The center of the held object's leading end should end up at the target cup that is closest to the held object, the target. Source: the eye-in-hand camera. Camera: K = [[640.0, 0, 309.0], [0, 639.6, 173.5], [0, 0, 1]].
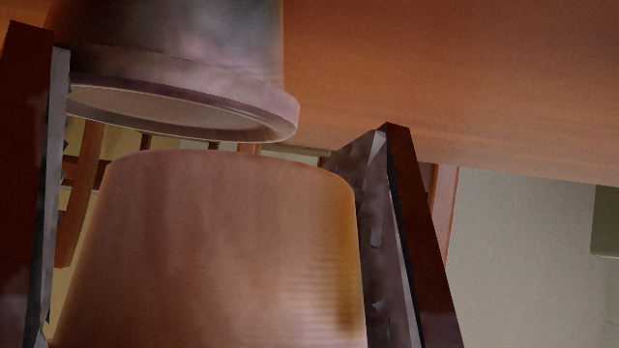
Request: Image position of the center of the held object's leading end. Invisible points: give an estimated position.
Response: [233, 176]

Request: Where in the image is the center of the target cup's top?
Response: [157, 117]

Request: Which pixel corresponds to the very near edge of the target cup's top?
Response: [151, 90]

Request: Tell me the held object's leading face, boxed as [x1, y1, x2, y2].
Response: [106, 145, 355, 198]

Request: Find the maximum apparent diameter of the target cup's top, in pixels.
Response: 293

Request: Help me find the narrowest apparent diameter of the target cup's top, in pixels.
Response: 42

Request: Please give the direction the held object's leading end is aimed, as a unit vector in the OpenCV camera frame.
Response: [0.08, -0.98, 0.20]

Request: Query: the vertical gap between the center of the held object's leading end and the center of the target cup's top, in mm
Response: 8.2

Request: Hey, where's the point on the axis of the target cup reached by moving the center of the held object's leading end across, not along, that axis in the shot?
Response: [149, 172]

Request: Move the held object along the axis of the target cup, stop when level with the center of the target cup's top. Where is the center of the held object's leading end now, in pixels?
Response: [242, 112]

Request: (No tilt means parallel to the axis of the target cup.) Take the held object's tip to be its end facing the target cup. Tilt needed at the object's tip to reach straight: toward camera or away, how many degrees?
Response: Toward, 6.6°

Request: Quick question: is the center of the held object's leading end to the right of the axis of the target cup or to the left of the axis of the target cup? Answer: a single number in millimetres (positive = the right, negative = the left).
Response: +11.0

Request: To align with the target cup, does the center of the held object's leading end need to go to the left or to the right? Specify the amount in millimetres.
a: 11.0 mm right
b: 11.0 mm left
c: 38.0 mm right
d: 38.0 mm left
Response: b

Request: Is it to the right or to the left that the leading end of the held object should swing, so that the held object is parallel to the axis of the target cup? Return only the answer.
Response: Right

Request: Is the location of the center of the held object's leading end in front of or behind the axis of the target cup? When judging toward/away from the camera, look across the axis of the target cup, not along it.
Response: In front

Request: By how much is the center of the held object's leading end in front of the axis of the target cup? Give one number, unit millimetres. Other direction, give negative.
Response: +16.5
